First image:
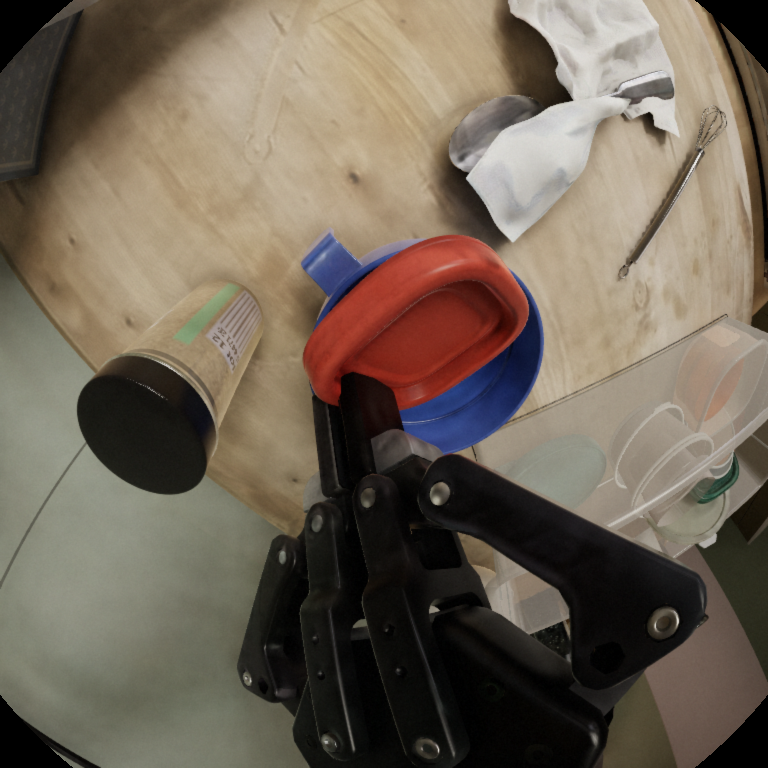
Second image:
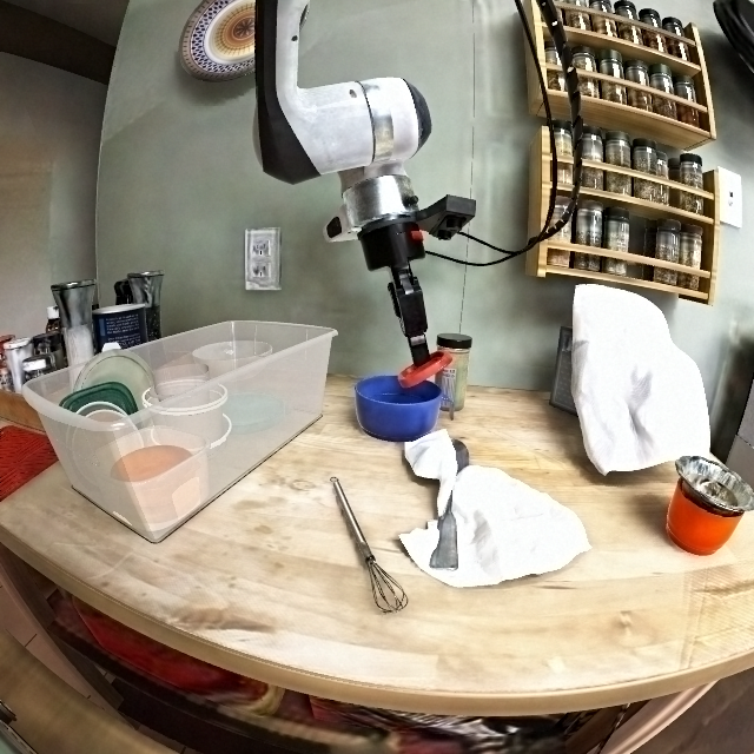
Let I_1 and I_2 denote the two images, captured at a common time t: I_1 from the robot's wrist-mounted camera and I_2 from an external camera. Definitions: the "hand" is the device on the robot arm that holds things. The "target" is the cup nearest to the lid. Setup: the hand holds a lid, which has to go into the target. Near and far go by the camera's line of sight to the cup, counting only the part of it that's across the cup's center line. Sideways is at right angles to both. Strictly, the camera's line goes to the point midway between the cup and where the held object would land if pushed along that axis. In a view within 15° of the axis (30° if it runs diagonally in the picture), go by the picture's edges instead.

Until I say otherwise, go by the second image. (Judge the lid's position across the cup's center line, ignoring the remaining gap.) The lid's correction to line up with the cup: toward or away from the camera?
Away

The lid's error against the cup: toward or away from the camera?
Toward

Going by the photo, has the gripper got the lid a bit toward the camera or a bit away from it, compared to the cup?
A bit toward the camera, 6 mm.

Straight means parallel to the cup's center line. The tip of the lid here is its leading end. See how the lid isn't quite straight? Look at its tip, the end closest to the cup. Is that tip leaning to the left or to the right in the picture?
Right

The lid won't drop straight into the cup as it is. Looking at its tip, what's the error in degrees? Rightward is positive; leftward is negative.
+33°

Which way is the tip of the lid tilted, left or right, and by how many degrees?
Right, 33 degrees

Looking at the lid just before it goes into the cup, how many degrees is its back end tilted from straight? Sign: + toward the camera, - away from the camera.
-3°

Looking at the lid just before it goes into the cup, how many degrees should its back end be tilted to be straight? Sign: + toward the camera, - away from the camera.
+3°

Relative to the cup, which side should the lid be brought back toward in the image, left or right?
Left

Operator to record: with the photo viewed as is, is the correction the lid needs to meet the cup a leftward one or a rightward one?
Leftward
